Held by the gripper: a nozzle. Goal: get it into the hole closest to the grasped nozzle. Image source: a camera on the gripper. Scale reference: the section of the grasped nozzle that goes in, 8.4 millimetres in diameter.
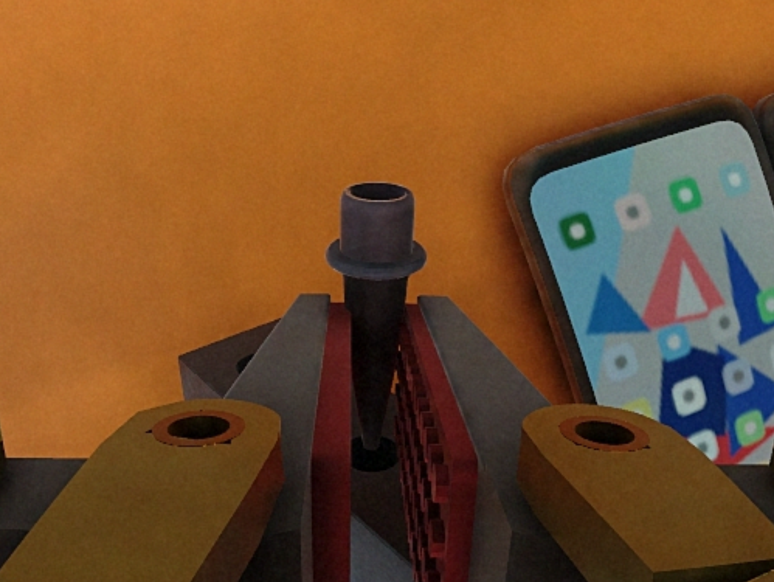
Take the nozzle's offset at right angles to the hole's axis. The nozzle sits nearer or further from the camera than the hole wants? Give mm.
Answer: Nearer, 5.5 mm.
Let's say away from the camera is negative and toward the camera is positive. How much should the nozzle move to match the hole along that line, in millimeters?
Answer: -5.5 mm
